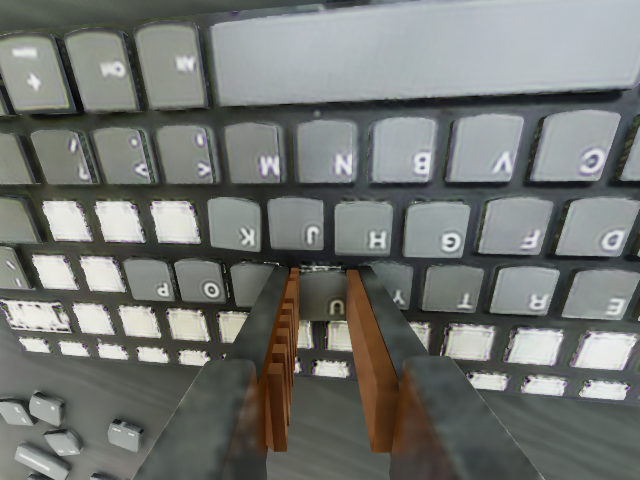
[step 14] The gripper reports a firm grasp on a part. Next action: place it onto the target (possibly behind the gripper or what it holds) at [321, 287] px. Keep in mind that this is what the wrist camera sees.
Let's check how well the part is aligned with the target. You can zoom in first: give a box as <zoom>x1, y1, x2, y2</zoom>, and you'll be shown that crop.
<zoom>280, 250, 380, 350</zoom>
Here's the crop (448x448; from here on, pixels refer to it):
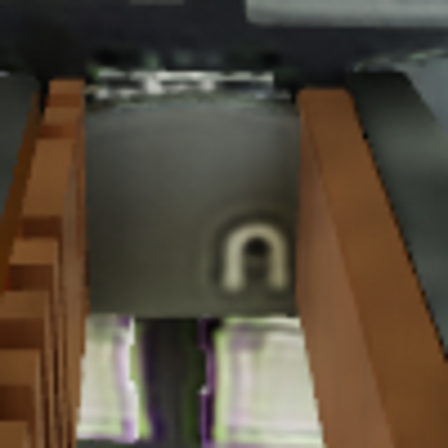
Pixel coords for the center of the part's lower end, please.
[191, 199]
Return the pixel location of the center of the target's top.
[187, 168]
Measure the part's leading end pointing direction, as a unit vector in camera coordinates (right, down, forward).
[-0.01, -0.30, 0.95]
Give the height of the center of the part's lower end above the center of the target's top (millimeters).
3.7
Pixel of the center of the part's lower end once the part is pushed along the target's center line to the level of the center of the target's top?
[197, 169]
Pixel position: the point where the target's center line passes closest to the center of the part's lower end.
[181, 197]
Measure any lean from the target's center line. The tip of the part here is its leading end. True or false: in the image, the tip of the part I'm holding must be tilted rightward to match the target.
True
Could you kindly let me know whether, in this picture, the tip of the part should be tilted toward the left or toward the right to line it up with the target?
The tip should be tilted toward the right.
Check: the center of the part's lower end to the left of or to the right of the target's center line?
Right
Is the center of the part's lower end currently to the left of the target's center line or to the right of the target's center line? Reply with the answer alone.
Right
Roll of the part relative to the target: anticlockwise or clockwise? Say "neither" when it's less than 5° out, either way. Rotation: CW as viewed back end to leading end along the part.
neither
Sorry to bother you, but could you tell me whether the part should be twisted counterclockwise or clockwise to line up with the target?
Counterclockwise
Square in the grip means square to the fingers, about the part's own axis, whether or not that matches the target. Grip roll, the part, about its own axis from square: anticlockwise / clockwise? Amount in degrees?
1° clockwise
